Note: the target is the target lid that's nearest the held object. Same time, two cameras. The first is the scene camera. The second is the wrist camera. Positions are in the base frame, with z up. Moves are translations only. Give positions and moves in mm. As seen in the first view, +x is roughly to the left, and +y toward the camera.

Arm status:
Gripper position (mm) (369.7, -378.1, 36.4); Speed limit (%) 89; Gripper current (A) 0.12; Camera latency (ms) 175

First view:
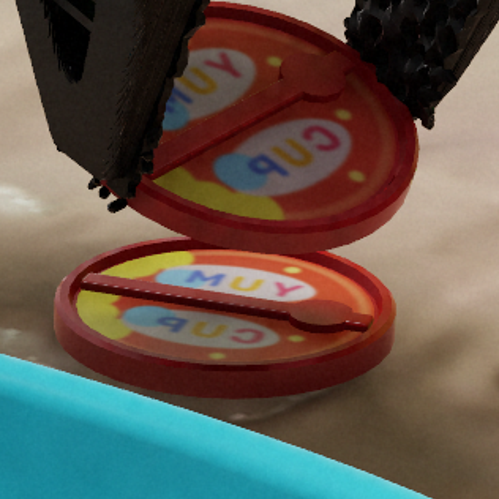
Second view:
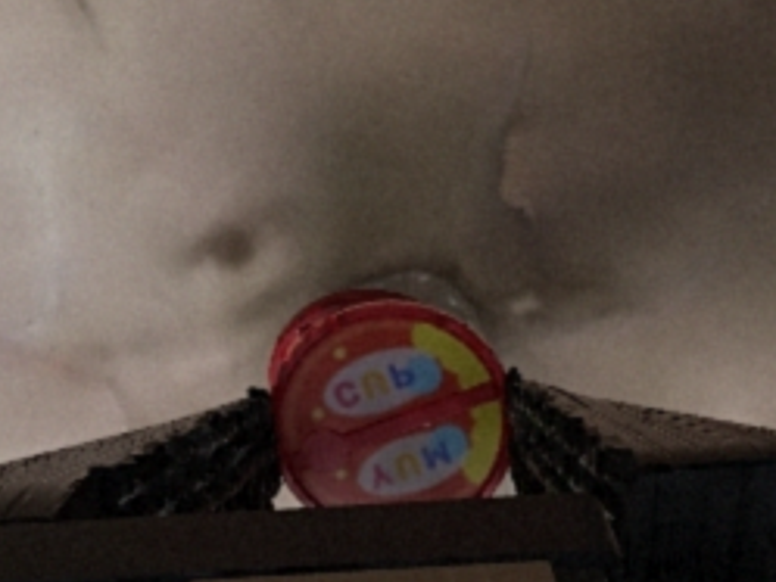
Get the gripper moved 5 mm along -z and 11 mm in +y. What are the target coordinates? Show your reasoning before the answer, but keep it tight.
Now at (369.7, -378.1, 36.4)
Move by (0.0, 11.0, -5.0)
x: 369.7 + 0.0 = 369.7
y: -378.1 + 11.0 = -367.1
z: 36.4 - 5.0 = 31.4
So: (369.7, -367.1, 31.4)
